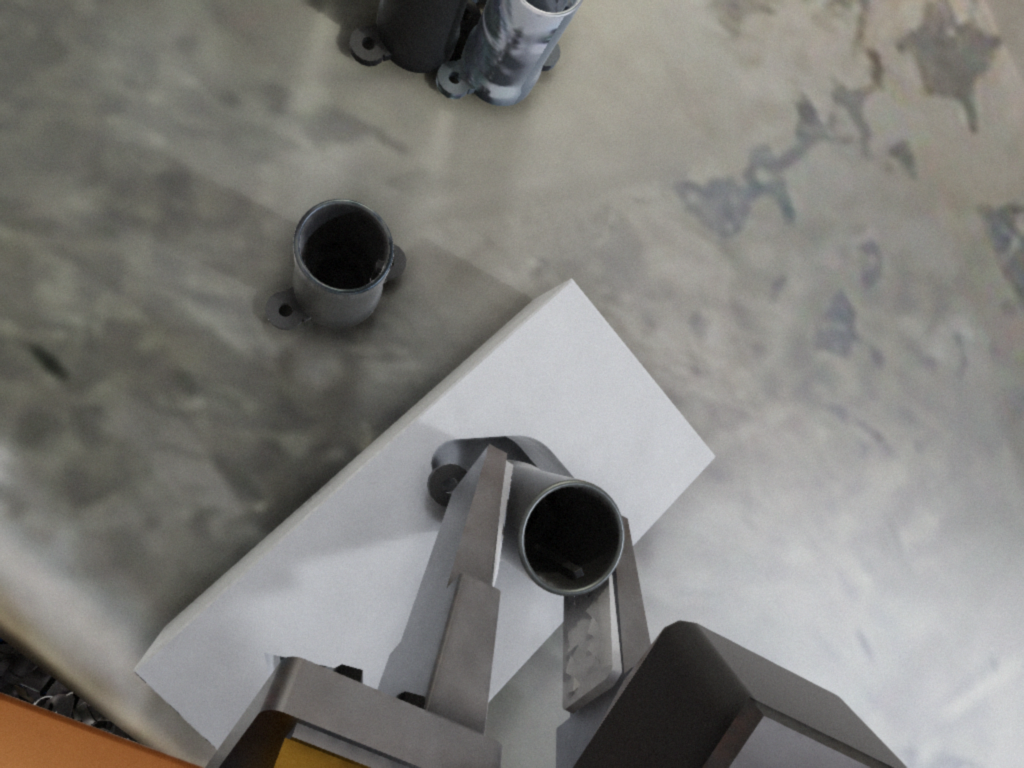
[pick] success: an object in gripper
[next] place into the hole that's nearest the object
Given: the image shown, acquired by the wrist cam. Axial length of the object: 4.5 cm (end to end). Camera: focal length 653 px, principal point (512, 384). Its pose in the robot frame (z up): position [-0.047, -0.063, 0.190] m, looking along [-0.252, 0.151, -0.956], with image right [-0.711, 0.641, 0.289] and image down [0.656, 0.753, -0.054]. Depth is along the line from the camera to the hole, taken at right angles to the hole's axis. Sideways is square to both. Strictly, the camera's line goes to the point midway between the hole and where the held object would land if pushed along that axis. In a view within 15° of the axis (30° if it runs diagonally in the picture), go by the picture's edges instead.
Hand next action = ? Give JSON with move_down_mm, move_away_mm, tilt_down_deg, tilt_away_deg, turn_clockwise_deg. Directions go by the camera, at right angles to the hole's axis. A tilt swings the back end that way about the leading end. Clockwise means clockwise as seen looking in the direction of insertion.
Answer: {"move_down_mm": -5.7, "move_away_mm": 0.6, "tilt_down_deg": 0, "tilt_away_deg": 0, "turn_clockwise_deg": 0}
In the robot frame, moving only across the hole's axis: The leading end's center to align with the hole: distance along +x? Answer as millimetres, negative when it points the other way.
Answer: -5
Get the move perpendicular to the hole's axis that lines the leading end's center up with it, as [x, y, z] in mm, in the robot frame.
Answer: [-5.4, -2.0, 0.0]
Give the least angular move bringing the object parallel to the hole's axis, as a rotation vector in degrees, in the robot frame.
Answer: [0, 0, 0]
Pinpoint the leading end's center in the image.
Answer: (505, 507)
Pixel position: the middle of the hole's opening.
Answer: (515, 486)
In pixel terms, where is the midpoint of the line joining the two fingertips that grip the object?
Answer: (539, 507)
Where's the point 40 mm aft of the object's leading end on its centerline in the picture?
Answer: (563, 533)
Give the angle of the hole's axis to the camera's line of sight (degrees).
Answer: 17.9°
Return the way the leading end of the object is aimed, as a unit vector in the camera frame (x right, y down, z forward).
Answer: [-0.29, 0.06, 0.96]
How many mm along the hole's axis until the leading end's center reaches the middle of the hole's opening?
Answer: 0 mm
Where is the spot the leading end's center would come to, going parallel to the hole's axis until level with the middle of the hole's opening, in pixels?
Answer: (504, 507)
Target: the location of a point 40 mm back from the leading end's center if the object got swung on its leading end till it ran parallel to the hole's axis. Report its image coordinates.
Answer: (563, 534)
